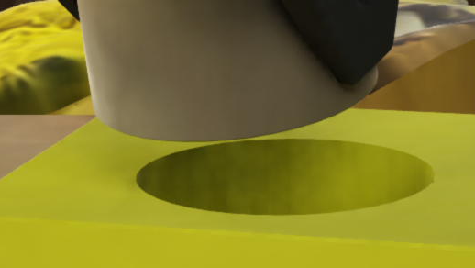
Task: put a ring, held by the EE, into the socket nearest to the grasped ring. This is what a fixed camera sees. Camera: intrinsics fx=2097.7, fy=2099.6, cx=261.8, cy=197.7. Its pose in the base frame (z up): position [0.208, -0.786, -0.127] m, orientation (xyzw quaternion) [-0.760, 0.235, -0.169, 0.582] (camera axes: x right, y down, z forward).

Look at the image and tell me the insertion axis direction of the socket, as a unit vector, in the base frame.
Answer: [0.00, 0.00, -1.00]
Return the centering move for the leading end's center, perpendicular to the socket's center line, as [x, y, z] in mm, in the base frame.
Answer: [6.5, -7.3, 0.0]
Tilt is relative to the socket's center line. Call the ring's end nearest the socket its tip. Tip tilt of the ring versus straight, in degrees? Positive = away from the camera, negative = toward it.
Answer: +7°
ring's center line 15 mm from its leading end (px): (226, 17)
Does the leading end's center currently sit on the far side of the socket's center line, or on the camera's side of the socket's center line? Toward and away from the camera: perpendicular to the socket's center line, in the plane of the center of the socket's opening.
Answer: far side
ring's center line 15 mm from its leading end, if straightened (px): (233, 14)
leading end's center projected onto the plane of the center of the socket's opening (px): (237, 171)
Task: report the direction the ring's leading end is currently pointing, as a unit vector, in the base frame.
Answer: [0.14, 0.04, -0.99]
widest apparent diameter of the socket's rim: 298 px
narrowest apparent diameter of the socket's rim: 76 px
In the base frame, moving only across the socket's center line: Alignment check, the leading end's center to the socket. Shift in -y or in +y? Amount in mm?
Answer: -y, 7.3 mm
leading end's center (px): (235, 91)
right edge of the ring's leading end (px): (377, 76)
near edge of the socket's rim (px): (287, 215)
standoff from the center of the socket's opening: 16.2 mm
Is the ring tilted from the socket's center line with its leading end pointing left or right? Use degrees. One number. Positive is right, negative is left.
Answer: 5
